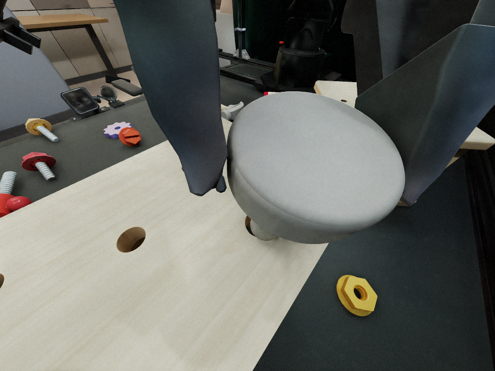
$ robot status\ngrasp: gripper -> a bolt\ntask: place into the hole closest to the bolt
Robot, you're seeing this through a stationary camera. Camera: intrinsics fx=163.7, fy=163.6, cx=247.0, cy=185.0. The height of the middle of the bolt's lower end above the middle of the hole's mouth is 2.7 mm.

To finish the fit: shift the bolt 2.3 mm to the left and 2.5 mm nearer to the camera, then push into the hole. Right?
Not yet. That move goes the wrong way. Swing the bolt's top 5.8° to the left and 8.4° further from the camera, pivoting on its leading end. Move the bolt 2.3 mm to the left and 2.5 mm further from the camera. Then guide it straight in.
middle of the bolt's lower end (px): (265, 225)
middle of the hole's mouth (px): (260, 222)
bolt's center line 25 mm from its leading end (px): (277, 204)
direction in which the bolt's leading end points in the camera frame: [-0.08, 0.50, 0.86]
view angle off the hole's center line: 27.7°
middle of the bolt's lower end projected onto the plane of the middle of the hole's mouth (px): (264, 228)
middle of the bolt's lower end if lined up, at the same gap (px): (261, 219)
